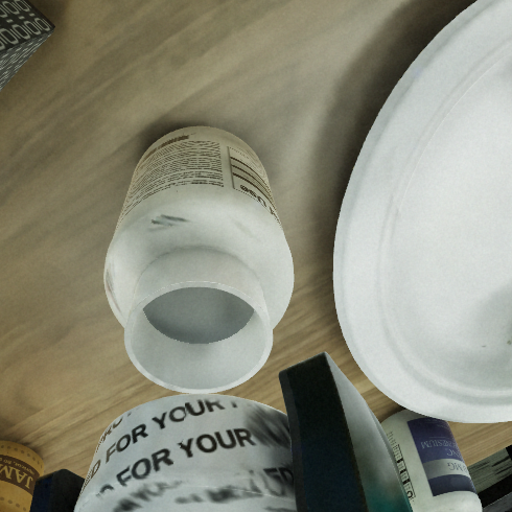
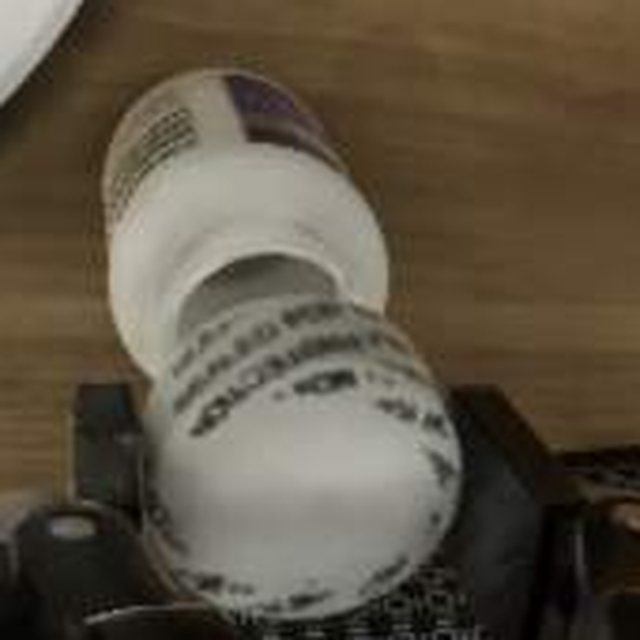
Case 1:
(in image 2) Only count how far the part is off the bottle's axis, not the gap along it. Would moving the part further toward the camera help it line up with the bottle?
No
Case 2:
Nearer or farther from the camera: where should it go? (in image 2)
farther
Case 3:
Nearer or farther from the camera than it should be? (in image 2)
nearer
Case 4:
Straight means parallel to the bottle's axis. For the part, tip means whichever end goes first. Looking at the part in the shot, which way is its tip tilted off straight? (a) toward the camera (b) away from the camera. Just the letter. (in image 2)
a
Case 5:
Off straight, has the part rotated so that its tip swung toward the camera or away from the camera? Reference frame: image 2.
Toward the camera
